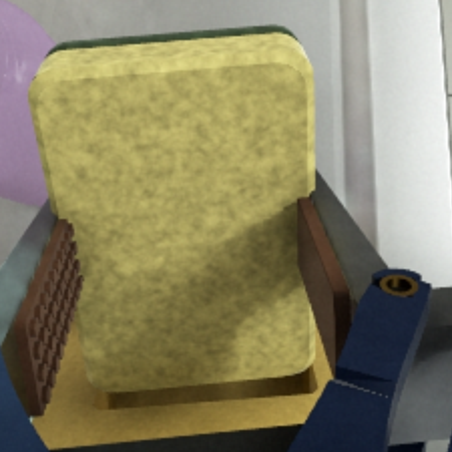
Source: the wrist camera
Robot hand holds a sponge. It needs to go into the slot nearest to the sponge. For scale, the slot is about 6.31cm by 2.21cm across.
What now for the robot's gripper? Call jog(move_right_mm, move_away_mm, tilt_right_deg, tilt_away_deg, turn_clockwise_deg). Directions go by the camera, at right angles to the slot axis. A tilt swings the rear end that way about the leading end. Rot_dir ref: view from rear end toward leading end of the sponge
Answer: jog(0.5, 2.2, 1, 12, 1)
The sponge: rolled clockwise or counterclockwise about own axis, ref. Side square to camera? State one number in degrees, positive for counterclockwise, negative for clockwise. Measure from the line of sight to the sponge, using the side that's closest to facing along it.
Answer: -3
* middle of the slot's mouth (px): (205, 375)
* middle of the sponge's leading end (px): (202, 358)
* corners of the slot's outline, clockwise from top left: (104, 359), (307, 344), (319, 393), (91, 410)
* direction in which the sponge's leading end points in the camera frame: [0.06, 0.91, 0.41]
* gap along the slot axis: 0.73 cm
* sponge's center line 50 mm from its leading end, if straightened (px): (188, 195)
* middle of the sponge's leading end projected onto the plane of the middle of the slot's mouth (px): (204, 380)
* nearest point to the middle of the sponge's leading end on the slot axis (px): (204, 353)
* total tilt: 12°
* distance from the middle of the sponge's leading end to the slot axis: 0.22 cm
